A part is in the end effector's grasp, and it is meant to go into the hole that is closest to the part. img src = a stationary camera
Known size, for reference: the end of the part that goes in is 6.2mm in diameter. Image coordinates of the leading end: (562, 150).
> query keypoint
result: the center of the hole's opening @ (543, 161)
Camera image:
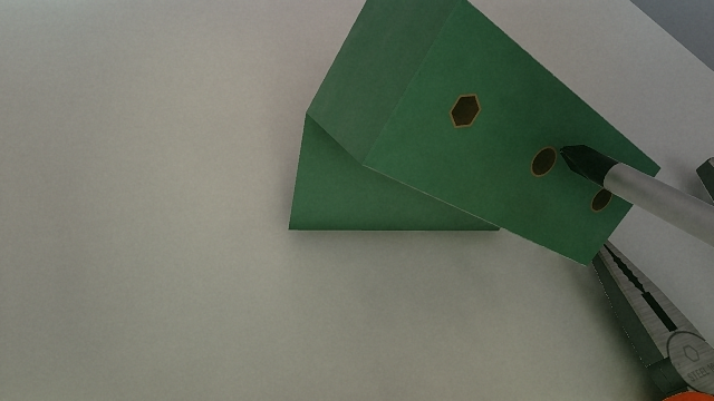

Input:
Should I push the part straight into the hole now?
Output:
No. Shift the part 4.3 mm toward the bottom of the picture. Then guide it straight in.
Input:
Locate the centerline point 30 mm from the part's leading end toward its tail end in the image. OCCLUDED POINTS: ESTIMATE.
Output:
(686, 212)
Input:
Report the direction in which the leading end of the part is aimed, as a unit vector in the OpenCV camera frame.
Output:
[-0.40, -0.47, 0.79]
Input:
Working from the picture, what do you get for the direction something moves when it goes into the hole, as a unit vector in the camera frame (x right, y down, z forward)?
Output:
[-0.41, -0.46, 0.79]
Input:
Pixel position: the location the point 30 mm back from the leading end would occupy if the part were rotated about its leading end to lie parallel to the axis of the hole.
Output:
(687, 211)
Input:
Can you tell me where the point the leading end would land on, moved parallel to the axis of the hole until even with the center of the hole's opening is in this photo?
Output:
(553, 145)
